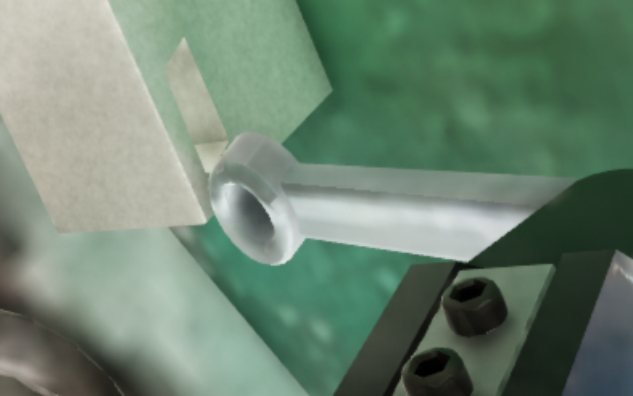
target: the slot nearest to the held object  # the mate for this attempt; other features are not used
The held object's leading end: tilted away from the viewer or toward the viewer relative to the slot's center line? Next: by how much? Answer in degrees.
Away, 13°

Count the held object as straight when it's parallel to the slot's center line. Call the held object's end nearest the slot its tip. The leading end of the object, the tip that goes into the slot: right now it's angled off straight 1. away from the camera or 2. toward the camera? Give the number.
1

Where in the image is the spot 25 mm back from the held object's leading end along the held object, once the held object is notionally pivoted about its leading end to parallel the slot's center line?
(352, 187)

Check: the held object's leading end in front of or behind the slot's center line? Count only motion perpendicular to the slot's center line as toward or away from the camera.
Behind

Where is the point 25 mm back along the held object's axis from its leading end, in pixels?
(330, 210)

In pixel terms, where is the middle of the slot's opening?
(195, 106)

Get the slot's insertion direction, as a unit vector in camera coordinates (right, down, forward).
[-0.75, 0.17, 0.64]

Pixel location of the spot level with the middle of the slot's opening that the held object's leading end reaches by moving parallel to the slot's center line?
(213, 198)

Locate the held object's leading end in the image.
(223, 197)

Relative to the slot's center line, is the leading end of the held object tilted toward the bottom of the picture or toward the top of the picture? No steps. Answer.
Up

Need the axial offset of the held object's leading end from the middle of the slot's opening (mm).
2.1 mm

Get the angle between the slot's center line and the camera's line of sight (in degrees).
50°

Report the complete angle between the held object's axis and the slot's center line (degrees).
14°
